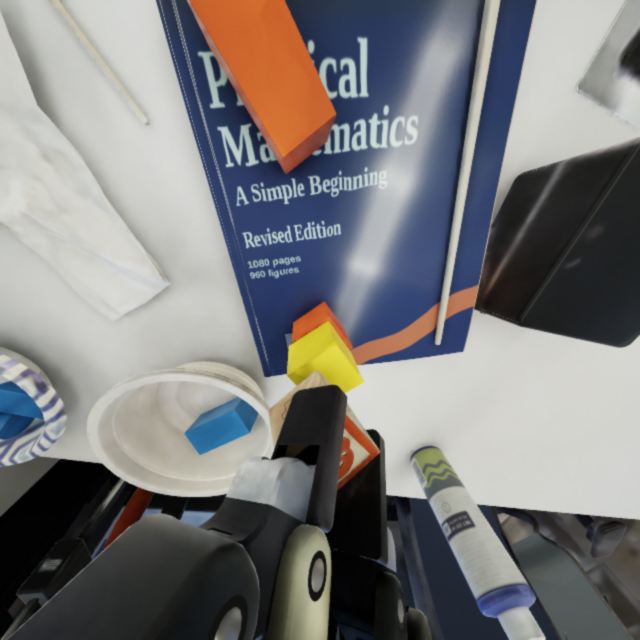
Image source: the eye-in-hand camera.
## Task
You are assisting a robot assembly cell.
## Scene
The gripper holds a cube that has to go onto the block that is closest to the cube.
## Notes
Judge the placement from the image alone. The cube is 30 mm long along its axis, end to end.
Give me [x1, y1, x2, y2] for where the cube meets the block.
[180, 300, 390, 510]
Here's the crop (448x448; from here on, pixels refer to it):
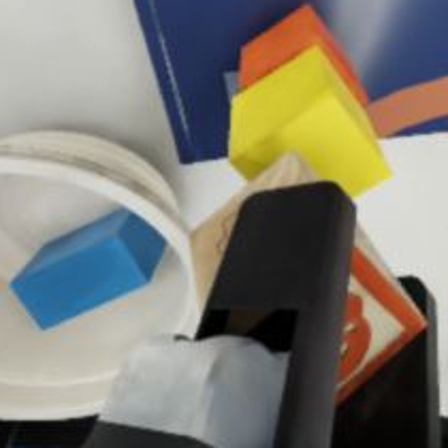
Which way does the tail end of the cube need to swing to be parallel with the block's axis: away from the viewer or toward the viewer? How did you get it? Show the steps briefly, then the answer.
Leading end at (277,226)
10 mm back along its center line: (290,258)
If it were straight, that would be at (279,263)
The difference has a component of 2.2 px toward the viewer
At about 3.41 px/mm, that's 2.2 / 3.41 = 0.6 mm
Its tail end leans asin(0.6 / 10) = 3° that way, so its leading end points away from the viewer
Final answer: Away
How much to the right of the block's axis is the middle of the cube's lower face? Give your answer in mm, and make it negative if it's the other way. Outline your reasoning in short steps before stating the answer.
Leading end at (277,226), block at (313,169)
Gap along the axis ≈ 9.2 mm
Pushed straight on, it lands at (275,198)
Its miss has a component of 40.9 px to the left
Scale that way ≈ 4.03 px/mm
Offset = 40.9 / 4.03 = 10.1 mm
Final answer: -10.1
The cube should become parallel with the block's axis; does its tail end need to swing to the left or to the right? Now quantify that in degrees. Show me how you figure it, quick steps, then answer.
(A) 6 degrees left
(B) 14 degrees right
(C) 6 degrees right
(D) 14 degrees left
Leading end at (277,226)
10 mm back along its center line: (290,258)
If it were straight, that would be at (279,263)
The difference has a component of 11.5 px to the right
At about 4.76 px/mm, that's 11.5 / 4.76 = 2.4 mm
Its tail end leans asin(2.4 / 10) = 14° that way, so its leading end points to the left
Final answer: D
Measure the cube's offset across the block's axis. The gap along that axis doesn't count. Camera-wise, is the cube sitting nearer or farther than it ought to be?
farther
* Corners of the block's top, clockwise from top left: (225,161), (334,94), (395,177), (294,234)
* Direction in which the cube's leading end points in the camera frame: [-0.32, -0.29, 0.90]
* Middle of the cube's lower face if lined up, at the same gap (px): (318,196)
